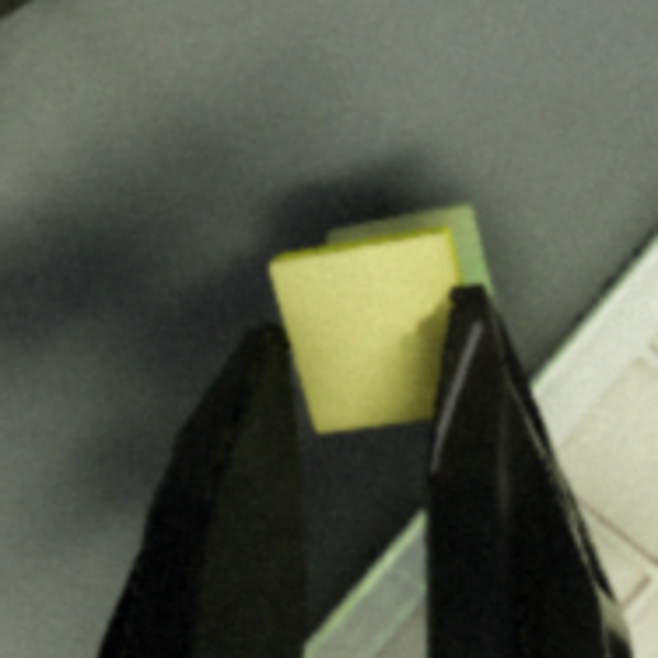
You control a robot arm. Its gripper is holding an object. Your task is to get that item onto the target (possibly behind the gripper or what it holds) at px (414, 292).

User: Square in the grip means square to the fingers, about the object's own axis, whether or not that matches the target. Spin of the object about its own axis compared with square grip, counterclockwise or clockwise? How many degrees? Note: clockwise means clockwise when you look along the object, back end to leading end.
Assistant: clockwise, 0.1 degrees

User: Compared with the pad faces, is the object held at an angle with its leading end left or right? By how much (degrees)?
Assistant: Hard to tell from this view: somewhere between 12.0 degrees left and 27.0 degrees right. I'd look again from closer, or from another side.

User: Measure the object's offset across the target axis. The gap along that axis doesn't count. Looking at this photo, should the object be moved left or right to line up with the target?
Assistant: It should be moved right.

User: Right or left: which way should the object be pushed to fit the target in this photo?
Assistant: It should be pushed to the right.

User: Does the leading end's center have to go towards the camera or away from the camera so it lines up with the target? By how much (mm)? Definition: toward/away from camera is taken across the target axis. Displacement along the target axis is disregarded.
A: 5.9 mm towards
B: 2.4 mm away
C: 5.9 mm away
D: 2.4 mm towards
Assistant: C
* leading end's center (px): (383, 326)
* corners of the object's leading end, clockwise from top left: (274, 255), (448, 223), (494, 399), (321, 422)
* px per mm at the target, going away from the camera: 5.4
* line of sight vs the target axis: 20.9 degrees
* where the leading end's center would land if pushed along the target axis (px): (406, 256)
